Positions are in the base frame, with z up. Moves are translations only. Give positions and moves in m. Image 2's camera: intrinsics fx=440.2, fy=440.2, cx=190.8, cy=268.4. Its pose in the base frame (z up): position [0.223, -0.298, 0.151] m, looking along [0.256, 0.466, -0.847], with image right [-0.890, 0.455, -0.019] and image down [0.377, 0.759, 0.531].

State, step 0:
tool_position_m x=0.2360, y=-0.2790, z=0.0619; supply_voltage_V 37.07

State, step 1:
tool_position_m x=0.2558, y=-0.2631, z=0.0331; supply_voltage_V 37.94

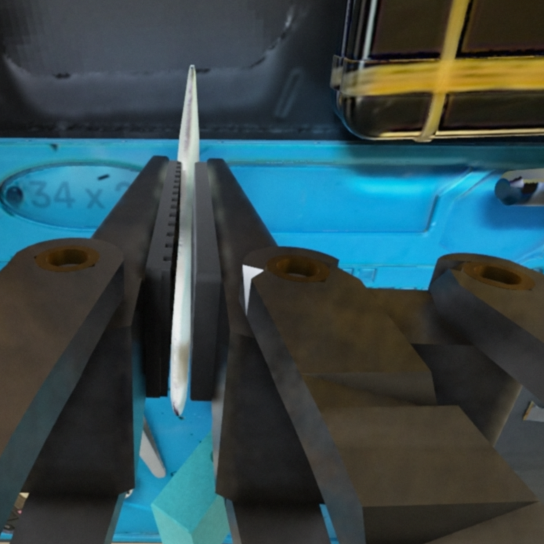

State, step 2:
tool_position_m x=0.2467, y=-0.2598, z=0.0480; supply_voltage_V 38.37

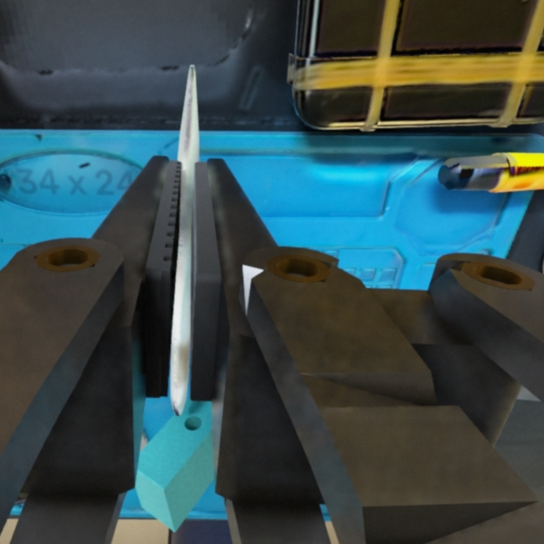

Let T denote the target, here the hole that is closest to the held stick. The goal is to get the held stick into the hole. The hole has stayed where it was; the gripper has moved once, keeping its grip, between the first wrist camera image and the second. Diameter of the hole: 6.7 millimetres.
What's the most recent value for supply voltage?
38.37 V
